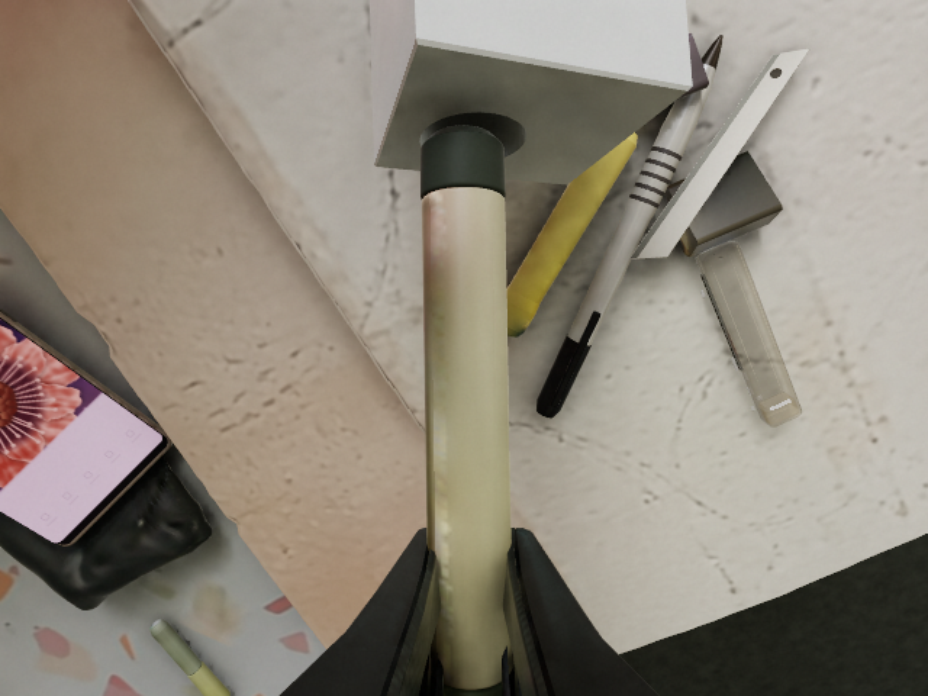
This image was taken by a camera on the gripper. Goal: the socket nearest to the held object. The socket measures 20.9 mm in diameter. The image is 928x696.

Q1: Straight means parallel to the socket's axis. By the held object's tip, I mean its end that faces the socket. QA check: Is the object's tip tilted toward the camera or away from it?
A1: The tip is tilted 3° toward the camera.
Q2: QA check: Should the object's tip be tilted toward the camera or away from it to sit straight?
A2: The tip should be tilted 3° away from the camera.
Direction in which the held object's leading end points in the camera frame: [-0.02, -1.00, 0.02]
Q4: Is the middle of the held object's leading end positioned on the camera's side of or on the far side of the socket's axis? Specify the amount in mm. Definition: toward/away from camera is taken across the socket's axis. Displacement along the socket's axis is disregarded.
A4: 9.4 mm to the camera's side
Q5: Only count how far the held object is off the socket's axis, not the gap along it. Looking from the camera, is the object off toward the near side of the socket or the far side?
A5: Near side
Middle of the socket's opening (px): (473, 140)
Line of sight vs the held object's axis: 67 deg
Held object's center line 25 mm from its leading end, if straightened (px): (467, 276)
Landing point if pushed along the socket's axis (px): (461, 116)
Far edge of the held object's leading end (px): (463, 153)
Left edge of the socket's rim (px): (420, 143)
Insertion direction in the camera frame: [-0.04, -1.00, 0.08]
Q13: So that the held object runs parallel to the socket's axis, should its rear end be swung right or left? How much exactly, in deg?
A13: 1 deg right
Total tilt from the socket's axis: 4 deg
